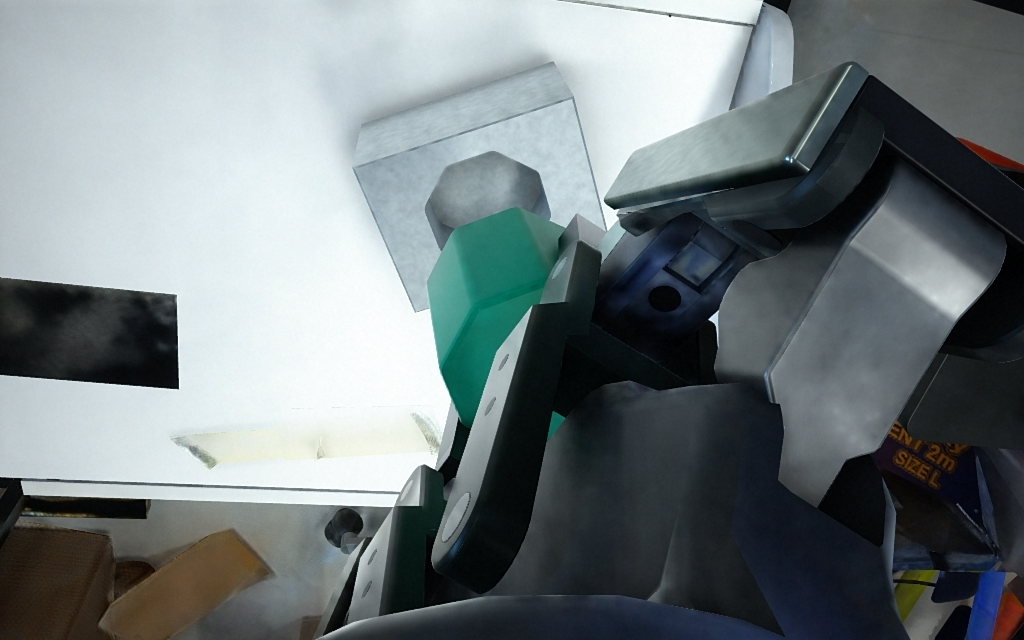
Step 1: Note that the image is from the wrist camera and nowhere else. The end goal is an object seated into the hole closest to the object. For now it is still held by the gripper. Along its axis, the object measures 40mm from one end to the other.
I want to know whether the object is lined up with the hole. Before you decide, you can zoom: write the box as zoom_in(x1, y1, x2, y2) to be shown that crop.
zoom_in(240, 0, 670, 430)
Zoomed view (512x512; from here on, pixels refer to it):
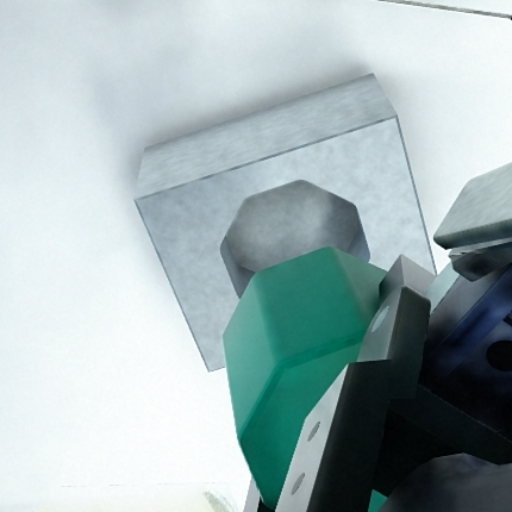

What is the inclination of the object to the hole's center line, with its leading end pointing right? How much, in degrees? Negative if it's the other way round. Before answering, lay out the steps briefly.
Leading end at (320, 338)
10 mm back along its center line: (328, 359)
If it were straight, that would be at (325, 362)
The difference has a component of 3.8 px right
At about 4.99 px/mm, that's 3.8 / 4.99 = 0.8 mm
Its tail end leans asin(0.8 / 10) = 5° that way, so its leading end points left
Answer: -5

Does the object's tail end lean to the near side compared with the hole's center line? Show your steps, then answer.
If it were straight, the object would be seen about 30° from end-on
It's seen about 28° from end-on
Its tail end leans 30 - 28 = 2° to the near side, so its leading end points to the far side
Answer: yes

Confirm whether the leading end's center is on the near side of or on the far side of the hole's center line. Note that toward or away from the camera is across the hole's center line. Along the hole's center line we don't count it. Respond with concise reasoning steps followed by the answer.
Leading end at (320, 338), hole at (296, 253)
Gap along the axis ≈ 73.7 mm
Pushed straight in, it lands at (295, 208)
Its miss has a component of 43.7 px to the near side
Scale that way ≈ 3.32 px/mm
Offset = 43.7 / 3.32 = 13.2 mm
Answer: near side
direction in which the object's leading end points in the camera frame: [-0.17, -0.48, 0.86]
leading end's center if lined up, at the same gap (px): (320, 391)
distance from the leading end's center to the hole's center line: 13.3 mm
